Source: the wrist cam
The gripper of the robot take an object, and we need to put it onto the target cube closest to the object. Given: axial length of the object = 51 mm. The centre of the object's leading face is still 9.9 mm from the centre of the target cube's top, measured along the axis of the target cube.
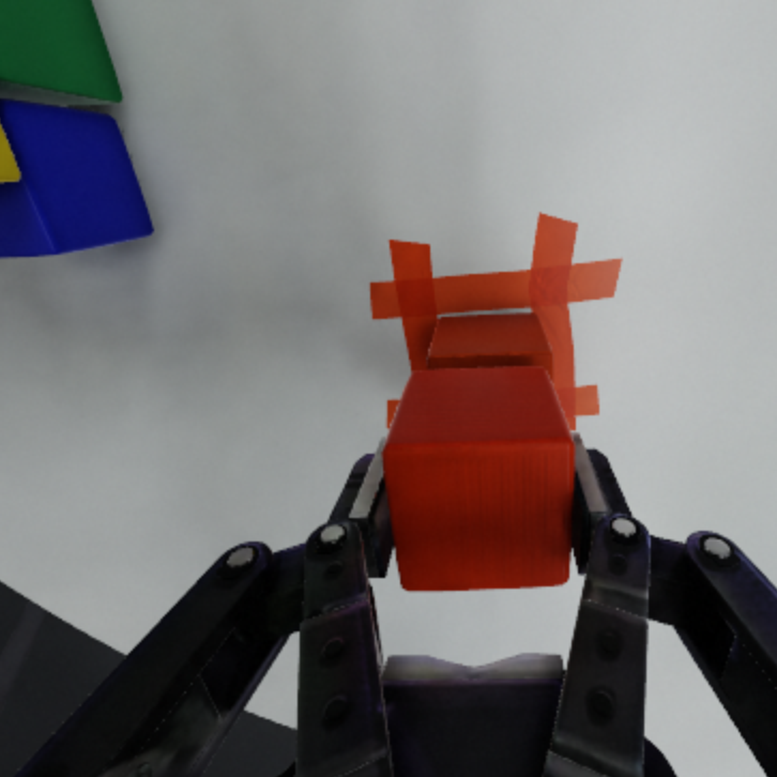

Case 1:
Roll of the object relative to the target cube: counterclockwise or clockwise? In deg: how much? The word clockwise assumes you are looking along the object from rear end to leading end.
1° clockwise

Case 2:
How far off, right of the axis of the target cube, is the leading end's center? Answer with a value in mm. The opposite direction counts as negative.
-4

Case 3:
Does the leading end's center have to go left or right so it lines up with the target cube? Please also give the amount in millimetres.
4 mm right

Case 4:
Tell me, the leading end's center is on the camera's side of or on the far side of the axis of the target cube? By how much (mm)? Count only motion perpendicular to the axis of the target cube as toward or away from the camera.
1 mm to the far side

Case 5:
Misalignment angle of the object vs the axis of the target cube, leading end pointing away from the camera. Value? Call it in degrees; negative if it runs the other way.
3

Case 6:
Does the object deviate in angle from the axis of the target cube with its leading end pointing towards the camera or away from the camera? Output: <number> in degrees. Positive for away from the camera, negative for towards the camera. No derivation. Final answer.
3

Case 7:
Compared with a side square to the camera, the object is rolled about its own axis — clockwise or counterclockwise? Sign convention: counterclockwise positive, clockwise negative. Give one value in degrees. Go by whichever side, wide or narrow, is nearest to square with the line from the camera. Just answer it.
3
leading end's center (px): x=481, y=427
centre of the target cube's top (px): x=492, y=411
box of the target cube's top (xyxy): [424, 352, 554, 463]
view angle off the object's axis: 30°
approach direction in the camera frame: [-0.01, -0.39, 0.92]
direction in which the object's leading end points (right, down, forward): [-0.01, -0.35, 0.94]
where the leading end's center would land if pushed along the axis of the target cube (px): x=481, y=413
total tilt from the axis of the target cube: 3°
